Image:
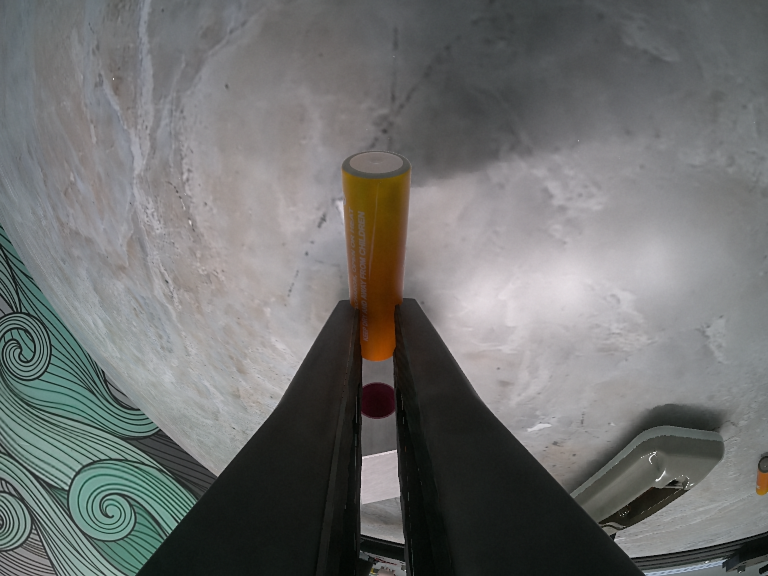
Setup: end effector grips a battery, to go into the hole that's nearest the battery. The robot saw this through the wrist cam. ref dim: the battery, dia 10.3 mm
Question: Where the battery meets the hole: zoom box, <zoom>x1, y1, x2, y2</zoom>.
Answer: <zoom>220, 200, 520, 500</zoom>
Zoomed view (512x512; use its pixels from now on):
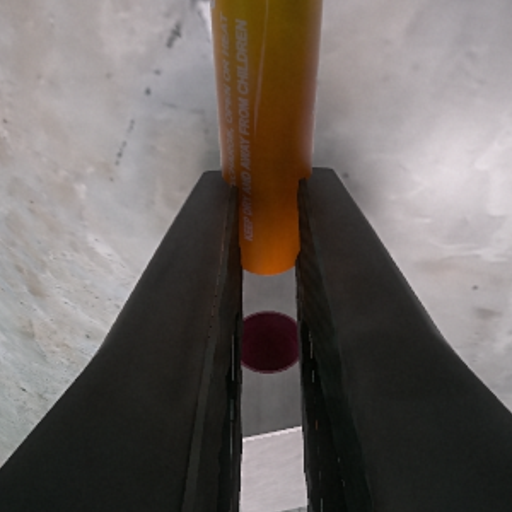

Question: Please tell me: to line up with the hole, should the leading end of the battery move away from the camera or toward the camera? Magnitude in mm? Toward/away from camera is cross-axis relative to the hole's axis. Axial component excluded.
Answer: Away, 2.3 mm

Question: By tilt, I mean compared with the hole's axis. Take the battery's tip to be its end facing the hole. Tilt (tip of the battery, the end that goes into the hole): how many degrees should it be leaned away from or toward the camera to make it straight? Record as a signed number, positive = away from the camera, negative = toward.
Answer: -4°
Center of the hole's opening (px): (268, 341)
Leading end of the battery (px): (266, 250)
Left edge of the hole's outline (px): (233, 341)
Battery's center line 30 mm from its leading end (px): (266, 66)
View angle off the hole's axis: 33°

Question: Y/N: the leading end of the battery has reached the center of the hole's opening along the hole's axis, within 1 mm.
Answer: No
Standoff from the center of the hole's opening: 26.0 mm
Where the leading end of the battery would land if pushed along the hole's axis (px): (268, 352)
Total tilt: 5°
